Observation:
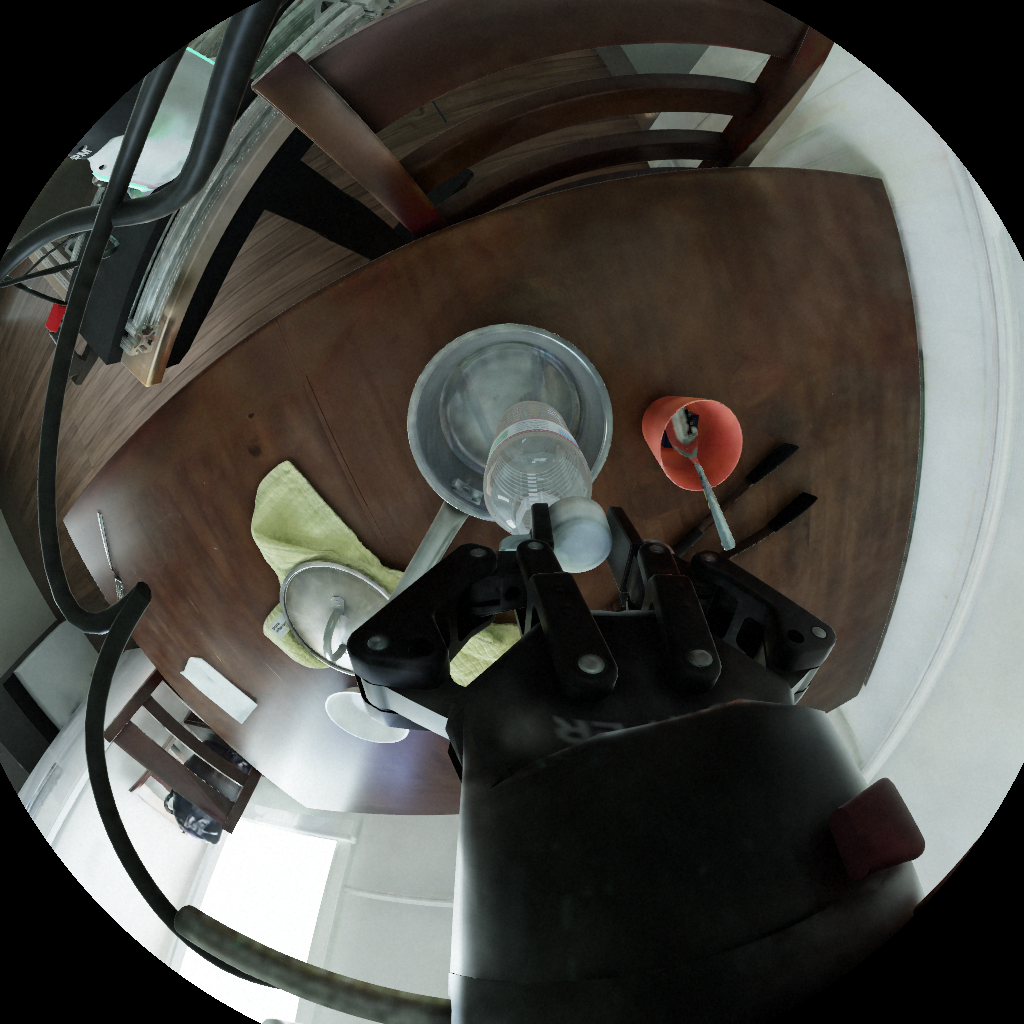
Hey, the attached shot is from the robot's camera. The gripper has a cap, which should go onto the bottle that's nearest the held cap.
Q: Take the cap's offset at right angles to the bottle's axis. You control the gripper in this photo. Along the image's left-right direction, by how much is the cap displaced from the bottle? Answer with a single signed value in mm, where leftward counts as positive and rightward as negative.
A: -14.2 mm

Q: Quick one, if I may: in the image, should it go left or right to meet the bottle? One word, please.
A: left

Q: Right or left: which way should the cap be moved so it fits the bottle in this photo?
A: left

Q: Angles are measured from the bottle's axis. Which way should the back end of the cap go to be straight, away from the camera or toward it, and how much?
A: Toward the camera, 7 degrees.

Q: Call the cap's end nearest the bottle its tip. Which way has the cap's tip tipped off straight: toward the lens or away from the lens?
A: Toward the lens, by 7°.

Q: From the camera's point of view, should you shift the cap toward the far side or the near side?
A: The far side
